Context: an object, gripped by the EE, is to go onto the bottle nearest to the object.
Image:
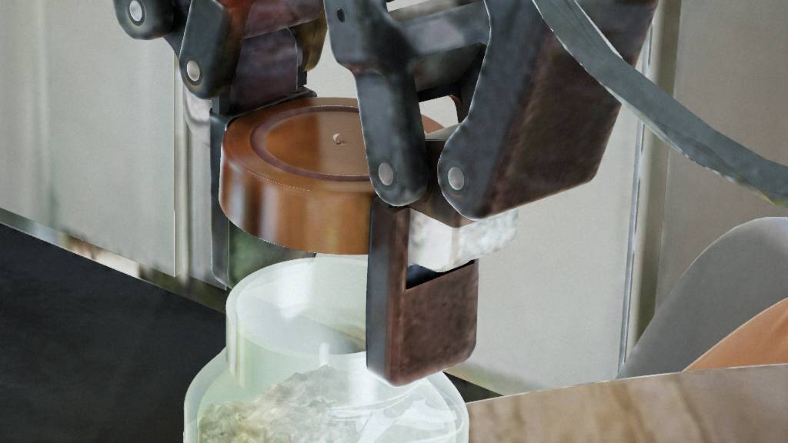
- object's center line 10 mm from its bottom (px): (341, 153)
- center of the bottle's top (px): (328, 307)
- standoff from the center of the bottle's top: 20.6 mm
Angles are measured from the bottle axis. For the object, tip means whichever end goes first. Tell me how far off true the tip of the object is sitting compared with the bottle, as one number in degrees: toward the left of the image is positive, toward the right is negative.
2°
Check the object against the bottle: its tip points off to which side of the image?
Left
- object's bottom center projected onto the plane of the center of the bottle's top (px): (336, 298)
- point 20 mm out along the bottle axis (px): (329, 213)
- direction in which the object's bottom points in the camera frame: [-0.06, 0.90, 0.42]
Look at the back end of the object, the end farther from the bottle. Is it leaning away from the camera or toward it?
Away
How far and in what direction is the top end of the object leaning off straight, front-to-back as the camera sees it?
4° away from the camera
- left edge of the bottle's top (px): (224, 305)
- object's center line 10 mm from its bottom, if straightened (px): (339, 154)
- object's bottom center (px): (338, 202)
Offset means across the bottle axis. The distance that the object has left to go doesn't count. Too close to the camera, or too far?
Too far.
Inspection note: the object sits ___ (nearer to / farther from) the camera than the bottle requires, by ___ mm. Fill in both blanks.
Farther from, 3.4 mm
